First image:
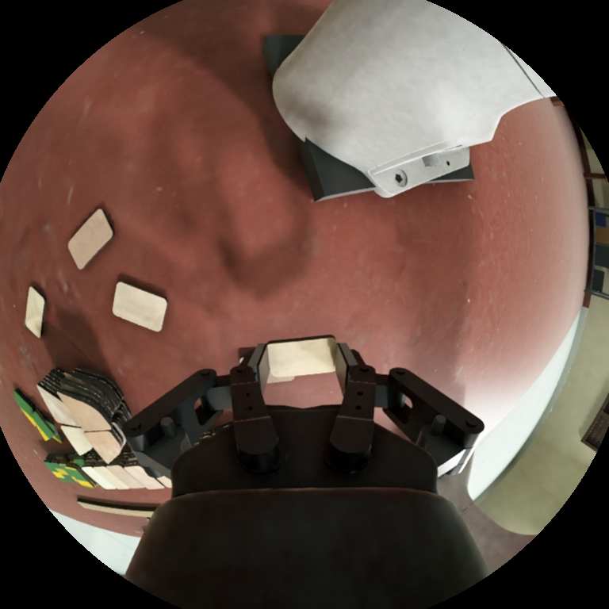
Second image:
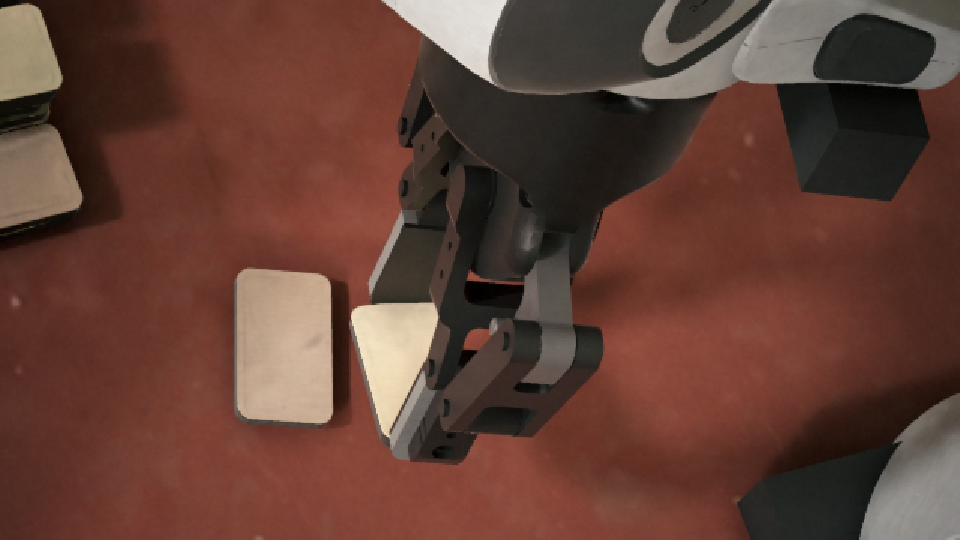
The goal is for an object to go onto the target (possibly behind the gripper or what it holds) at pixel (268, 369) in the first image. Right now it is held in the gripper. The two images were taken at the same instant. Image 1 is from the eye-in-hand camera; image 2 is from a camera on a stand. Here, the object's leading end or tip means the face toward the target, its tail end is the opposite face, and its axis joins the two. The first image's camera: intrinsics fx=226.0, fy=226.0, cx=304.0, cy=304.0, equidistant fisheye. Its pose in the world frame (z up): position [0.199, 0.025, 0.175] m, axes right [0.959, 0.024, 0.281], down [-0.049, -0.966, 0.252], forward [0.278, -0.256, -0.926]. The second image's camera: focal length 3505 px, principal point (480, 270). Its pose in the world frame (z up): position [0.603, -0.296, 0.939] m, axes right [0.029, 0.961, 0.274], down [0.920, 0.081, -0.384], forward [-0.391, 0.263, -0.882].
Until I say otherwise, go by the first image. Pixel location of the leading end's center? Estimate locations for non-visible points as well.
(302, 354)
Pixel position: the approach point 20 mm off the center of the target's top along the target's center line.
(271, 382)
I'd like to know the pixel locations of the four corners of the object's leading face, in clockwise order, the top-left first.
(265, 340), (335, 333), (337, 367), (272, 373)
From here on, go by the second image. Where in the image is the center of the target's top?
(285, 344)
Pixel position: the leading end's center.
(413, 377)
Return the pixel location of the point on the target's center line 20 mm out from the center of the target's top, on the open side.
(300, 319)
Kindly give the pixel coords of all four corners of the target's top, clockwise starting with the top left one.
(236, 265), (332, 273), (334, 425), (237, 418)
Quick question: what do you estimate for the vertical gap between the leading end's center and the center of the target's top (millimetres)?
33.5 mm
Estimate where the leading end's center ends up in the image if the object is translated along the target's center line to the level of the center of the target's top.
(383, 418)
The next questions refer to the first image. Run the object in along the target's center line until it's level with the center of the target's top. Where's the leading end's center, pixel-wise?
(291, 336)
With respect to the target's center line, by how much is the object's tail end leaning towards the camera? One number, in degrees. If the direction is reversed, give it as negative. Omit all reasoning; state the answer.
-1.6
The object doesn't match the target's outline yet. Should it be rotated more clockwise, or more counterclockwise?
It should be rotated more clockwise.
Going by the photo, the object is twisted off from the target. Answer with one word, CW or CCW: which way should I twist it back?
CW
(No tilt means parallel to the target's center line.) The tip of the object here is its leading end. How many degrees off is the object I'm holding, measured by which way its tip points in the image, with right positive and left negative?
16.6°
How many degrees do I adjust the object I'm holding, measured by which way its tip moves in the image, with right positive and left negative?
-16.6°
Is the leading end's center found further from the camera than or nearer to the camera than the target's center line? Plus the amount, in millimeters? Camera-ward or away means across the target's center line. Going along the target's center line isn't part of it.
Nearer, 21.4 mm
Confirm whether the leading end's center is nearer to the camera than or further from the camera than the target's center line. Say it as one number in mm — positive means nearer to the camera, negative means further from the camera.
21.4
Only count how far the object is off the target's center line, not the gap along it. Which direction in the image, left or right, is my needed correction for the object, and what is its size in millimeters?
Left, 29.1 mm
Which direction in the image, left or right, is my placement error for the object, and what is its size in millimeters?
Right, 29.1 mm
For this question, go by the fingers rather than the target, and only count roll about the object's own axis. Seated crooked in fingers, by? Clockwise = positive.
-6.4°
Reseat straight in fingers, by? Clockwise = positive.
+6.4°
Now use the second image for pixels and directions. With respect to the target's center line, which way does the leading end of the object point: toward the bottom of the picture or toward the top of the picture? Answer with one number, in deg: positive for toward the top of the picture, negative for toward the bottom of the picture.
-15.0
